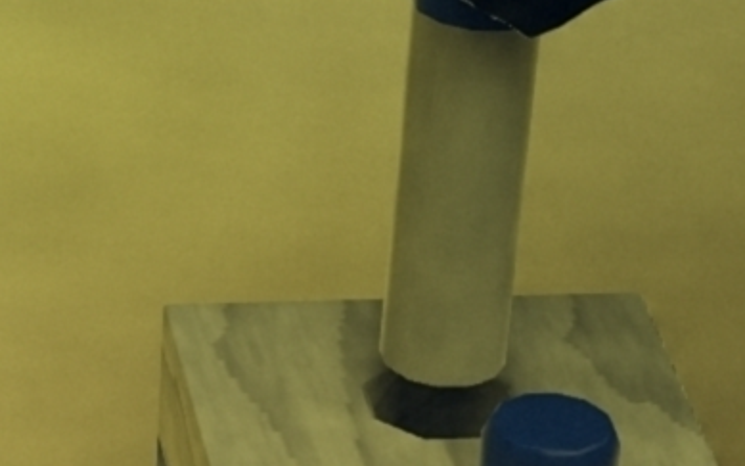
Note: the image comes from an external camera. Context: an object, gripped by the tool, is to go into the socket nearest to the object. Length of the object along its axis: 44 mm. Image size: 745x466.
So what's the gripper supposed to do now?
Swing the object's top 3 degrees to the near side, pivoting on its lower end. Then guide it straight in.
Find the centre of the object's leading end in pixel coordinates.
(441, 360)
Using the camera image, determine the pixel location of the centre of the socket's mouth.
(442, 398)
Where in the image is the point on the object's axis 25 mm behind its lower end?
(474, 33)
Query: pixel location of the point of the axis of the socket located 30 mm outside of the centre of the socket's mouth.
(472, 16)
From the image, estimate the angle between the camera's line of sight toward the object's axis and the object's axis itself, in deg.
64 degrees
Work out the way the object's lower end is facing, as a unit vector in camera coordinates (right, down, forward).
[-0.12, 0.86, 0.50]
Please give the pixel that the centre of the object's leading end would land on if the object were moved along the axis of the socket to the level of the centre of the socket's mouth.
(439, 396)
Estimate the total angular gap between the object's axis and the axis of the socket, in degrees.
4 degrees
